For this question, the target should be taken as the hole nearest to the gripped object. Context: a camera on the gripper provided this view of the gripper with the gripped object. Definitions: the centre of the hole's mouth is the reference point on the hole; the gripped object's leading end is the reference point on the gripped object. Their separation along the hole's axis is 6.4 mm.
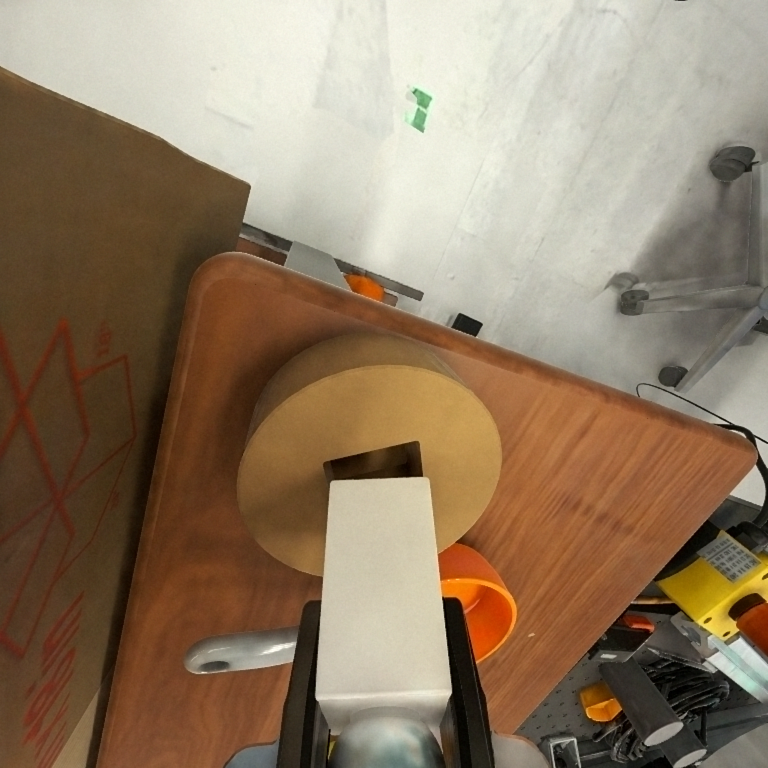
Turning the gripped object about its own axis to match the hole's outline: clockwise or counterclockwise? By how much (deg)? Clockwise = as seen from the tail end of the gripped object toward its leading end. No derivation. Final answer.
counterclockwise, 5°
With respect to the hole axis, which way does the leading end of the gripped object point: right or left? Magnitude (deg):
right, 11°
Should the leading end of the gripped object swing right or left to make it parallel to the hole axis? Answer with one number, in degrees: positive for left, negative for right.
11
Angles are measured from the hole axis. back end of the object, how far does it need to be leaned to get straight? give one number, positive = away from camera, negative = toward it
-7°
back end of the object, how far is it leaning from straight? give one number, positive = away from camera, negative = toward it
+7°
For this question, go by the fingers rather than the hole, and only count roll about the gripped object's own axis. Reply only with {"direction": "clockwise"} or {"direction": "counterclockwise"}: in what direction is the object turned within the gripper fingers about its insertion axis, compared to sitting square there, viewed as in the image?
{"direction": "counterclockwise"}
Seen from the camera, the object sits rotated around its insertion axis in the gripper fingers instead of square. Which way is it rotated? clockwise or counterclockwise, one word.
counterclockwise
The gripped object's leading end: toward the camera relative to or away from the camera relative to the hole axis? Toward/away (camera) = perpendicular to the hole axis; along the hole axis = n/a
away
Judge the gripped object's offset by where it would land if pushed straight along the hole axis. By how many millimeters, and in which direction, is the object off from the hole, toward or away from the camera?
4 mm away from the camera
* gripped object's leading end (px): (381, 509)
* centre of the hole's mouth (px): (378, 488)
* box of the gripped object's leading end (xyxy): [329, 475, 429, 538]
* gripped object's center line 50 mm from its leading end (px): (384, 678)
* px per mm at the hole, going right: 2.7
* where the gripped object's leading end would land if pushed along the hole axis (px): (378, 496)
